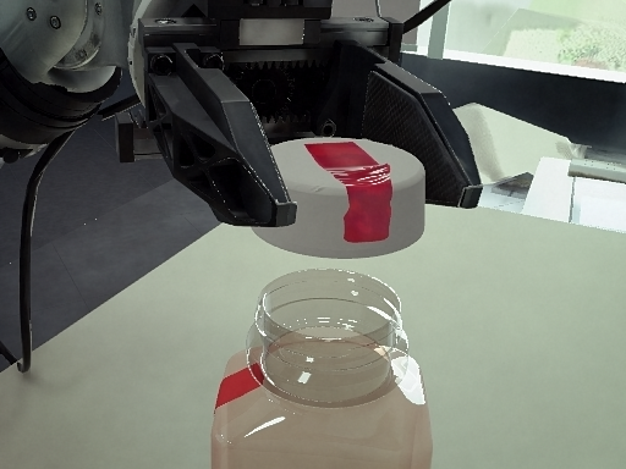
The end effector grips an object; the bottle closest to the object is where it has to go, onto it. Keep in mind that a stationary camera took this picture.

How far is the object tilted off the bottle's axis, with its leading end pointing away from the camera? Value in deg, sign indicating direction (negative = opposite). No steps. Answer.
0
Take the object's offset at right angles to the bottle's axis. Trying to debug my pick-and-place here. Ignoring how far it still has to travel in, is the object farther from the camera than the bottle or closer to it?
Closer
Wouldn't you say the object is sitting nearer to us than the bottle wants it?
Yes
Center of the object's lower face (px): (336, 221)
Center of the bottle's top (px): (329, 300)
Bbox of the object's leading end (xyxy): [249, 190, 423, 259]
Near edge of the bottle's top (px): (327, 340)
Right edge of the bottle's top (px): (401, 304)
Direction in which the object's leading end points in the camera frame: [-0.03, 0.91, 0.41]
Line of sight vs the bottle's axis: 60°
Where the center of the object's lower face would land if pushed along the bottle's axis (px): (331, 303)
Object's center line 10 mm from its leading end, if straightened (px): (338, 180)
